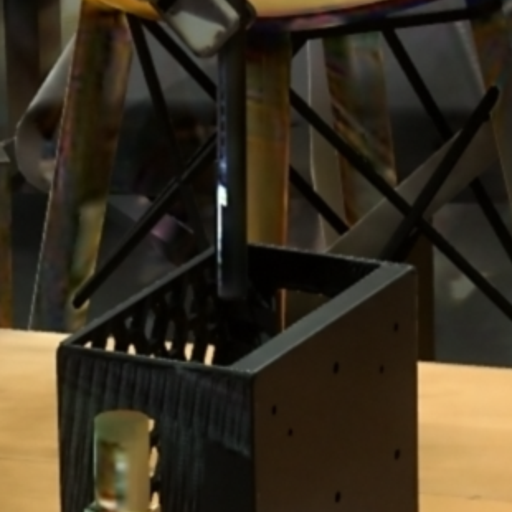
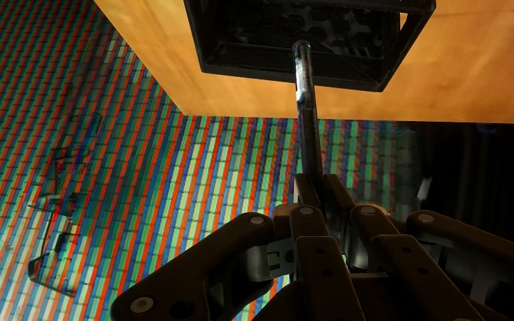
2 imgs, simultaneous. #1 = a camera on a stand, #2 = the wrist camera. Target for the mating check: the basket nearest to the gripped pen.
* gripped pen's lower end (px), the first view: (232, 298)
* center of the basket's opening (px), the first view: (229, 304)
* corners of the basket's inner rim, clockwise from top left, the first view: (69, 344), (231, 242), (384, 265), (228, 368)
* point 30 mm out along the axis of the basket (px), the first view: (228, 225)
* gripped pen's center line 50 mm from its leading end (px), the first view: (232, 161)
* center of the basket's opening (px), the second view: (296, 43)
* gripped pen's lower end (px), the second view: (301, 44)
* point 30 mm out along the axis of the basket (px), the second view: (291, 84)
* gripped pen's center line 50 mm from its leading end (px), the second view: (307, 115)
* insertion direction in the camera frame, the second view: [0.13, -0.93, 0.35]
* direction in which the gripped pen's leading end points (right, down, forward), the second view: [-0.02, -0.91, 0.41]
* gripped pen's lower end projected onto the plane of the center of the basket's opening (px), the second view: (301, 43)
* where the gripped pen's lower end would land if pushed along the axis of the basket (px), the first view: (232, 301)
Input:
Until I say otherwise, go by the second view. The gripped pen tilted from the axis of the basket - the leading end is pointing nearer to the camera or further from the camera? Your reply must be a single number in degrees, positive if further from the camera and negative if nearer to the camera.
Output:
3
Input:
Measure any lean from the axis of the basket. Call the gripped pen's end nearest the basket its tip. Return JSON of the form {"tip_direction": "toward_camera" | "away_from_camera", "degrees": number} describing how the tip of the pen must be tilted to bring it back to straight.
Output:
{"tip_direction": "toward_camera", "degrees": 3}
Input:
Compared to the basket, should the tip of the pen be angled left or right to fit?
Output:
Right.
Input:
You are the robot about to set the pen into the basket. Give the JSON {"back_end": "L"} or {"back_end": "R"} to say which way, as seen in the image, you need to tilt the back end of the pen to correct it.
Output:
{"back_end": "L"}
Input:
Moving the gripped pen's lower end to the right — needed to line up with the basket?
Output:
no
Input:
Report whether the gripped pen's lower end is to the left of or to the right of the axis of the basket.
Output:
right
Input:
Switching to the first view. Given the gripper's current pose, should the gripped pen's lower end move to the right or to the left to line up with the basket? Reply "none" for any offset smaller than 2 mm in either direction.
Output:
none
